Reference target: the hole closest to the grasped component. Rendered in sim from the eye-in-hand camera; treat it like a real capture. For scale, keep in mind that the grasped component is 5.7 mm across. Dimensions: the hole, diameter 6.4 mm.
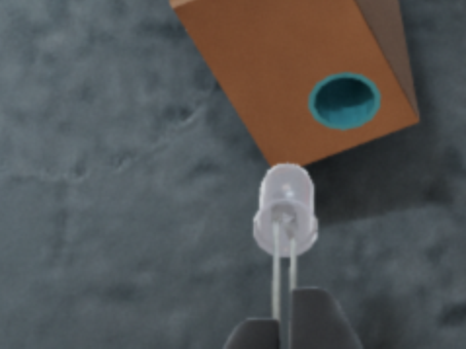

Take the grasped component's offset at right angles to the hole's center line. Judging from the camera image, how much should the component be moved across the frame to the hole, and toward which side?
6.2 mm toward the right
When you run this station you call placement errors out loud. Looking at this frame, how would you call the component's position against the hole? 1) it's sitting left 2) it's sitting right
1
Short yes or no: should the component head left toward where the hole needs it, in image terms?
No
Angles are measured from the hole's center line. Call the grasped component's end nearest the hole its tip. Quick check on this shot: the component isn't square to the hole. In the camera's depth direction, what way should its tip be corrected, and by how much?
Toward the camera, 8°
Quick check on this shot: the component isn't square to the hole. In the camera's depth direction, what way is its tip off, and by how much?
Away from the camera, 8°
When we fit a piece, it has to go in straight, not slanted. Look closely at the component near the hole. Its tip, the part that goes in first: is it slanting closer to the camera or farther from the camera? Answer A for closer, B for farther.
B
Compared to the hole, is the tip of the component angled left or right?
Right.
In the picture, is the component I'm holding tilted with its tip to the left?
No
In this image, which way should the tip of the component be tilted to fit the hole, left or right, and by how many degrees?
Left, 3 degrees
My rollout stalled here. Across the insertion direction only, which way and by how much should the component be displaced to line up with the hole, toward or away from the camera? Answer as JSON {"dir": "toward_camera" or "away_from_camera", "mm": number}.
{"dir": "away_from_camera", "mm": 3.7}
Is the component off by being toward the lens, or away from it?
Toward the lens, 3.7 mm.
